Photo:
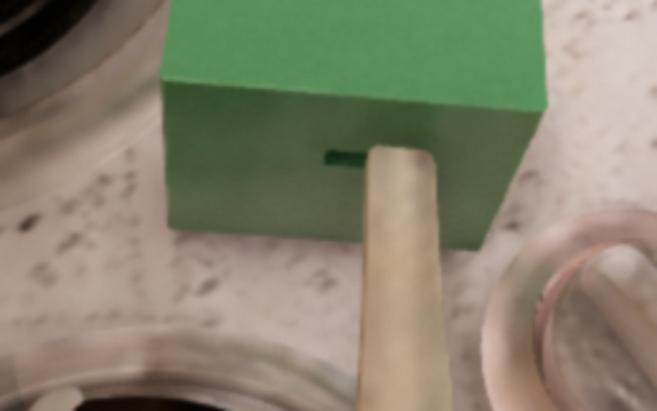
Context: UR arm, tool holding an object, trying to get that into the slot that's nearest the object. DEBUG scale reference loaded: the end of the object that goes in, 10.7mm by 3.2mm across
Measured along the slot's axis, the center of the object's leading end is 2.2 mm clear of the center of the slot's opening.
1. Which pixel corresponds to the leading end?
x=399, y=153

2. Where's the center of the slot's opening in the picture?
x=364, y=160

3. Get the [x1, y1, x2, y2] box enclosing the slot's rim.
[323, 150, 405, 170]

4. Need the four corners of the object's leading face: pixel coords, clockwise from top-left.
x=368, y=144, x=434, y=150, x=431, y=162, x=365, y=156

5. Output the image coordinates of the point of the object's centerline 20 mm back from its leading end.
x=398, y=269

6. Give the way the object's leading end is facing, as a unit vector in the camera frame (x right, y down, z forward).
[0.01, -0.73, 0.68]

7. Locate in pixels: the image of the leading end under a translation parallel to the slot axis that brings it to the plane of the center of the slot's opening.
x=400, y=141

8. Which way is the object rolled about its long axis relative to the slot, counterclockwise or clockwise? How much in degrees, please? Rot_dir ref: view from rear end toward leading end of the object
1° clockwise

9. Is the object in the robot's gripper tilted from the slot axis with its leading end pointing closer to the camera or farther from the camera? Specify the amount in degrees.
8° farther

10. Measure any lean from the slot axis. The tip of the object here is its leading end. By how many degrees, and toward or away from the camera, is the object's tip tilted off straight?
8 degrees, away from the camera.

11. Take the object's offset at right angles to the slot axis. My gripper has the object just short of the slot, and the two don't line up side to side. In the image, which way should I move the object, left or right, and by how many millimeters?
Left, 5.6 mm

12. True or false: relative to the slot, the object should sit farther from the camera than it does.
True

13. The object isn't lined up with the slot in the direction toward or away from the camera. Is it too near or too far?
Too near
